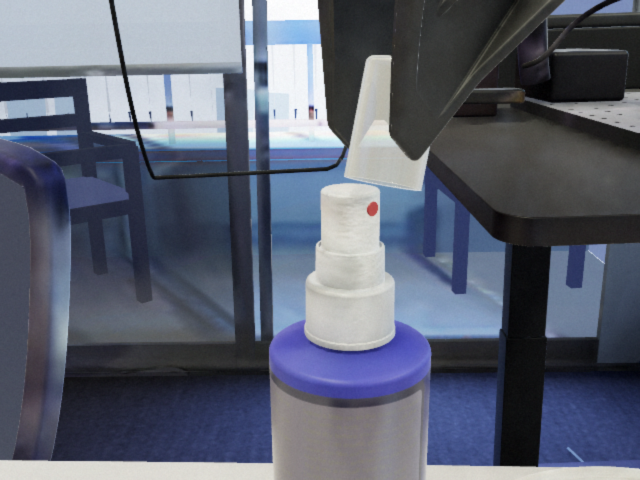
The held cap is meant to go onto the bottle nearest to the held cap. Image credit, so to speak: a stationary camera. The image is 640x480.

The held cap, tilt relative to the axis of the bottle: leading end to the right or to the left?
Left
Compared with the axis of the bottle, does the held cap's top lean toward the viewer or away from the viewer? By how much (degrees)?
9° away
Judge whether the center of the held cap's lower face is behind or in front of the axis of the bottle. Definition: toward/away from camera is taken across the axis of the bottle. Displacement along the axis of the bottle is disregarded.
In front
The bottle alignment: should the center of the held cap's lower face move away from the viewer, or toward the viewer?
Away
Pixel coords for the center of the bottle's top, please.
(350, 188)
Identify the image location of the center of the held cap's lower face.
(382, 183)
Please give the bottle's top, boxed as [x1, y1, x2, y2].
[321, 182, 380, 195]
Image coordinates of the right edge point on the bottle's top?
(380, 188)
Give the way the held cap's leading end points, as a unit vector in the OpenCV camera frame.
[-0.17, 0.97, 0.15]
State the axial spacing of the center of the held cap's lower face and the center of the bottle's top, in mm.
2.7
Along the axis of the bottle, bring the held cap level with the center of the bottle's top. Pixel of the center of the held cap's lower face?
(382, 193)
